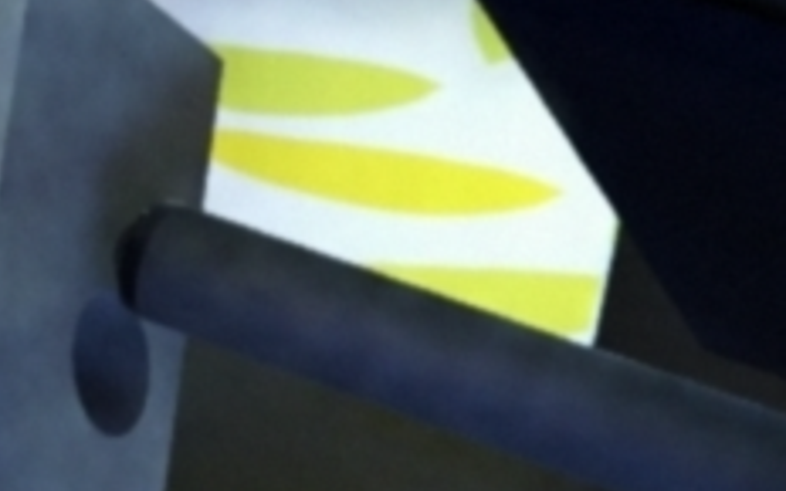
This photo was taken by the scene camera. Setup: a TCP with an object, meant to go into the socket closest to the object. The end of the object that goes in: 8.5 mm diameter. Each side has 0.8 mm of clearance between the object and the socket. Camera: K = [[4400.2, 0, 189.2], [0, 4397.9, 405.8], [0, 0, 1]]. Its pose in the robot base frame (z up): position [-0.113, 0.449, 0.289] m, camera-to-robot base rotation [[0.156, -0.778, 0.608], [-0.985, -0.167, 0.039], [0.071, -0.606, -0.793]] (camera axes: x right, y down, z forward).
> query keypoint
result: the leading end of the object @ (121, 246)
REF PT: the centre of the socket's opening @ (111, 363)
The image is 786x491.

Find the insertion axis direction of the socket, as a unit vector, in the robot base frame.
[0.13, 0.86, -0.50]
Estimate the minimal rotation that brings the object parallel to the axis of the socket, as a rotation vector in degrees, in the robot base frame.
[-18, 9, 11]
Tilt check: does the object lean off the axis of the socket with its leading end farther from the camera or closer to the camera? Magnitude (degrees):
closer, 5°
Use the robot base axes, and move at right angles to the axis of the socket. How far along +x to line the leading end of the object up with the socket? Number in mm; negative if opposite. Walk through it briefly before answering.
Move down in the image ≈ 8.0 mm, along [-0.75, -0.24, -0.62]
Move farther from the camera ≈ -0.1 mm, along [0.65, -0.46, -0.61]
x: 8.0 × -0.75 + -0.1 × 0.65 = -6.1 mm
Answer: -6.1
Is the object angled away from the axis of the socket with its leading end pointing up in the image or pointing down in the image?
up
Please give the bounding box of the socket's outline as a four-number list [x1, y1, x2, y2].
[72, 290, 149, 436]
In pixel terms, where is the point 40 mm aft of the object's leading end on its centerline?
(647, 435)
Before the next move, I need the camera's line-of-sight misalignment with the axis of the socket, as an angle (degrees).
58°
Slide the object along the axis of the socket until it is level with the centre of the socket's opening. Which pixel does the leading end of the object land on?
(103, 247)
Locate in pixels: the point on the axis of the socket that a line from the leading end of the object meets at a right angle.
(129, 362)
